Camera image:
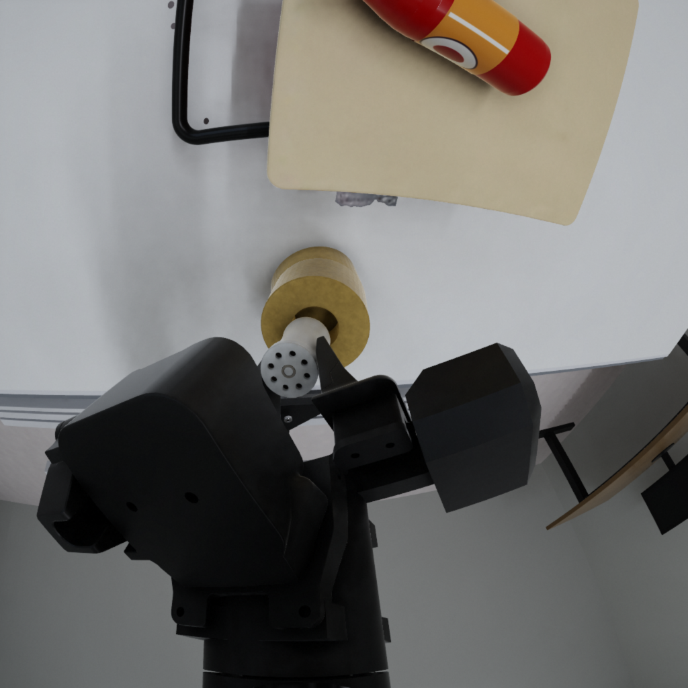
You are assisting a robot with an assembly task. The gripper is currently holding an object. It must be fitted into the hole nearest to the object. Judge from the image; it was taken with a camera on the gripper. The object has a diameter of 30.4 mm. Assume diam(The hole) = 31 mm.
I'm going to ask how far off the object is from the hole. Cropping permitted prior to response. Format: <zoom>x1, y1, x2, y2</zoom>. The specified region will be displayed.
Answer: <zoom>220, 270, 380, 430</zoom>
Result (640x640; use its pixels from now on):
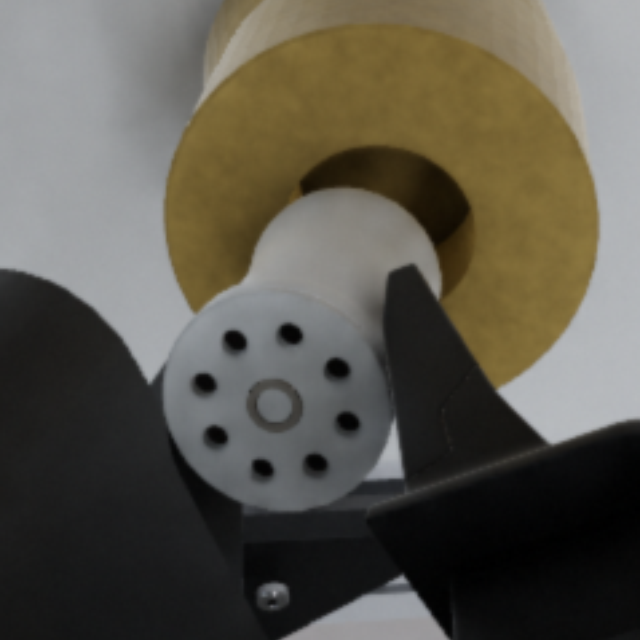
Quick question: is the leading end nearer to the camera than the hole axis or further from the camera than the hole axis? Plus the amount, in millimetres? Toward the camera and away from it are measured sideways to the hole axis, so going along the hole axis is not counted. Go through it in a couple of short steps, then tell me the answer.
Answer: Leading end at (348, 277), hole at (379, 234)
Gap along the axis ≈ 3.7 mm
Pushed straight in, it lands at (350, 266)
Its miss has a component of 36.2 px further from the camera
Scale that way ≈ 5.49 px/mm
Offset = 36.2 / 5.49 = 6.6 mm
Answer: Further, 6.6 mm
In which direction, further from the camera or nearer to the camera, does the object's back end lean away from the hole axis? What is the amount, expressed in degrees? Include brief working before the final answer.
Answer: If it were straight, the object would be seen about 29° from end-on
It's seen about 19° from end-on
Its back end leans 29 - 19 = 10° nearer to the camera, so its leading end points further from the camera
Answer: Nearer, 10 deg
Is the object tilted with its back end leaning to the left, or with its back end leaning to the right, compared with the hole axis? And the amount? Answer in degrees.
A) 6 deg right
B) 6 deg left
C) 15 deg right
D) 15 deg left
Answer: B
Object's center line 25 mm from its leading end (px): (319, 327)
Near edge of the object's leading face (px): (365, 187)
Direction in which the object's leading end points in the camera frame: [0.07, -0.30, 0.95]
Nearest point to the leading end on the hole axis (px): (377, 245)
